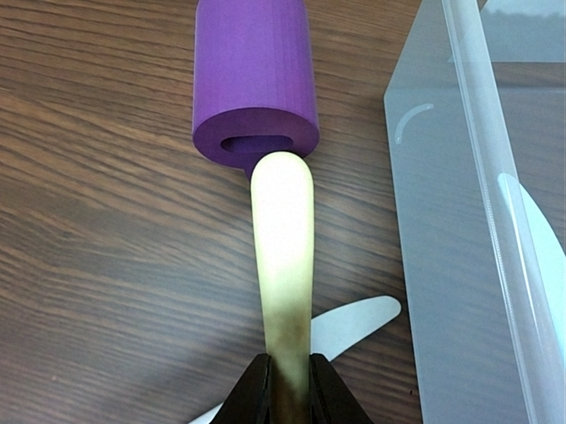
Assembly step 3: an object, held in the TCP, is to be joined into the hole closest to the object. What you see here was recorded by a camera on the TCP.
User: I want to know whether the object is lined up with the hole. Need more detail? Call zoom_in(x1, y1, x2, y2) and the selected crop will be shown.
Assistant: zoom_in(110, 100, 390, 380)
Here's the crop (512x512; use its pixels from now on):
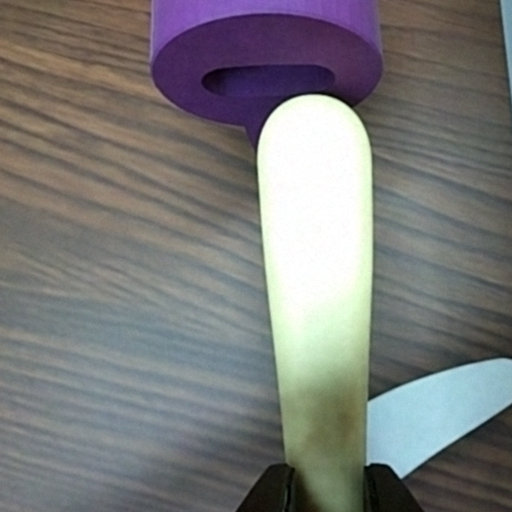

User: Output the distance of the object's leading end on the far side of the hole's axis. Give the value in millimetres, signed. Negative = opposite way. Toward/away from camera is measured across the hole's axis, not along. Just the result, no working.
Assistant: 3

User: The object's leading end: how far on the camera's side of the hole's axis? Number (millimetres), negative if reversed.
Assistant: -3

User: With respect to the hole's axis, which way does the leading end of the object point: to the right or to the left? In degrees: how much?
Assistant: right, 1 degree
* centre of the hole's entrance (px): (268, 81)
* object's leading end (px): (311, 97)
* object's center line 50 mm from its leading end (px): (323, 348)
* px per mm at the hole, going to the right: 5.0
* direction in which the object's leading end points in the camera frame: [-0.05, -0.96, 0.29]
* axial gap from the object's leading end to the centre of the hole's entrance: 2 mm
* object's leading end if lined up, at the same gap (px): (269, 92)
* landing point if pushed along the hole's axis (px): (310, 86)
